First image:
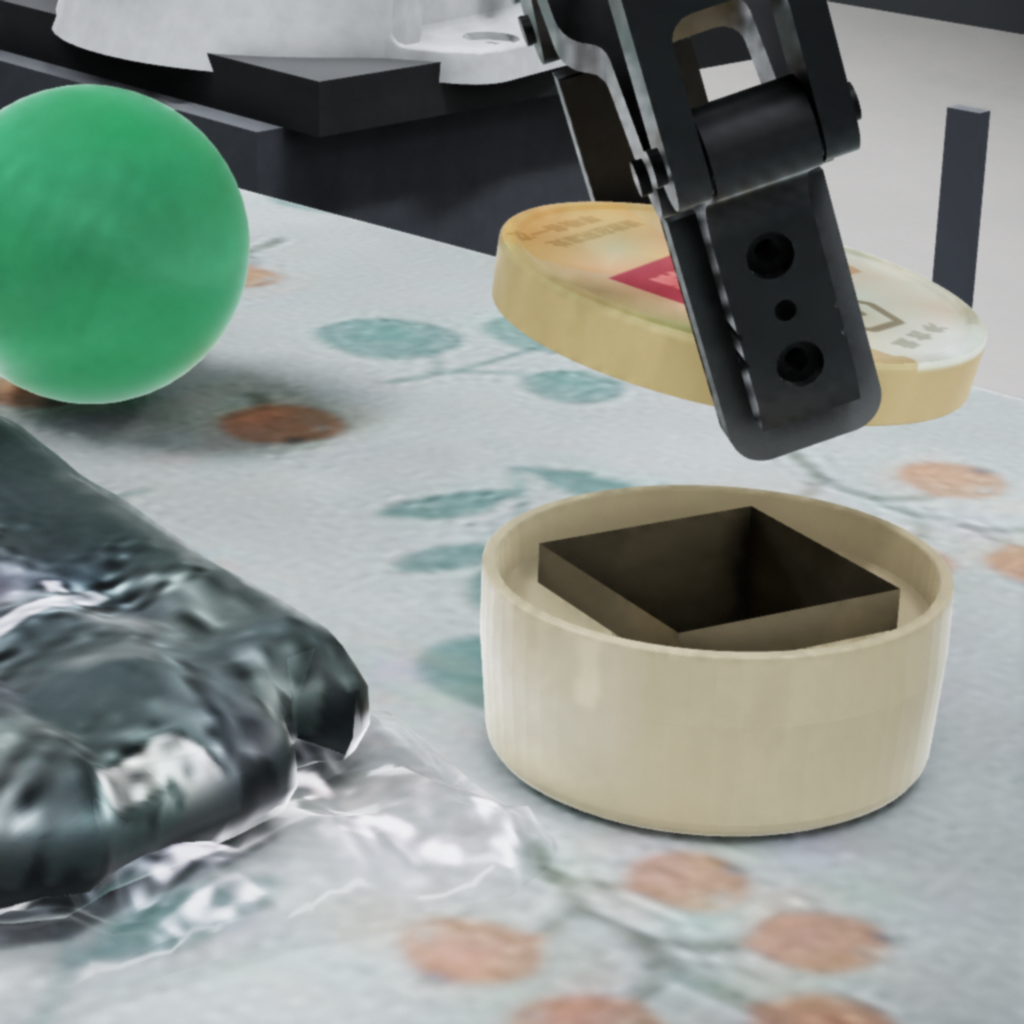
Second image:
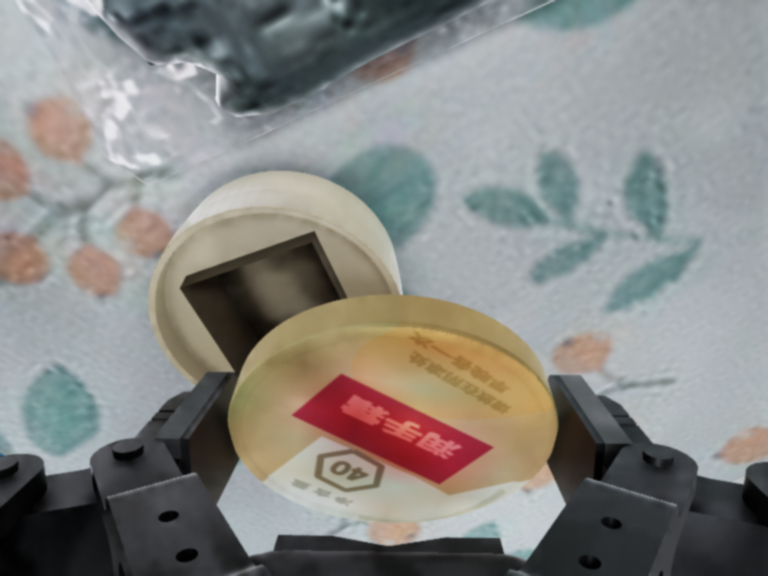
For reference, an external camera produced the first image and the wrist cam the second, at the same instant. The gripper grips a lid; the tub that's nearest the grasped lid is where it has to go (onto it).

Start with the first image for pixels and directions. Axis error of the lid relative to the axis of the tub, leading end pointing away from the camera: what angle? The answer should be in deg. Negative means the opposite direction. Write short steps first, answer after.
Leading end at (730, 338)
10 mm back along its center line: (744, 275)
If it were straight, that would be at (734, 274)
The difference has a component of 0.3 px further from the camera
At about 1.76 px/mm, that's 0.3 / 1.76 = 0.2 mm
Its rear end leans asin(0.2 / 10) = 1° that way, so its leading end points nearer to the camera
Final answer: -1
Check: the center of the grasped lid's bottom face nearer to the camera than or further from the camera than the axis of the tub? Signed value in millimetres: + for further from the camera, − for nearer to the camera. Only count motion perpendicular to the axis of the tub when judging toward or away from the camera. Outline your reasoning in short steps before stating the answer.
The first image: leading end at (730, 338), tub at (717, 563)
The second image: leading end at (392, 407), tub at (277, 322)
Let g be the gap along the axis, d the offset away from the first image's camera, and s the offset to the right in the first image
s ≈ -0.1 mm
In the first image it looks 34.3 mm out along the axis: 0.93 g + 0.36 d = 34.3
In the second image it looks 31.6 mm across the axis (right is positive): 1.0 d + 0.04 s = 31.6
Solving: g = 24.6 mm, d = 31.6 mm
Final answer: 31.6
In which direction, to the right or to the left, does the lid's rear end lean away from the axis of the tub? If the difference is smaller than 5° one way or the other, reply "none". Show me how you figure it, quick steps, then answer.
Leading end at (730, 338)
10 mm back along its center line: (744, 275)
If it were straight, that would be at (734, 274)
The difference has a component of 10.4 px to the right
At about 6.66 px/mm, that's 10.4 / 6.66 = 1.6 mm
Its rear end leans asin(1.6 / 10) = 9° that way, so its leading end points to the left
Final answer: Right
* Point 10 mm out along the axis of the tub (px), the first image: (721, 498)
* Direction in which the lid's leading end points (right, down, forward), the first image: [-0.19, 0.92, 0.34]
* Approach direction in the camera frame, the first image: [-0.03, 0.94, 0.35]
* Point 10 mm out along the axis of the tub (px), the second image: (271, 345)
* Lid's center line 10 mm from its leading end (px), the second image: (392, 442)
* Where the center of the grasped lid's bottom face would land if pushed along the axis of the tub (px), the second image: (391, 345)
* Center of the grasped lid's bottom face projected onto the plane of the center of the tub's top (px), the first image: (720, 490)
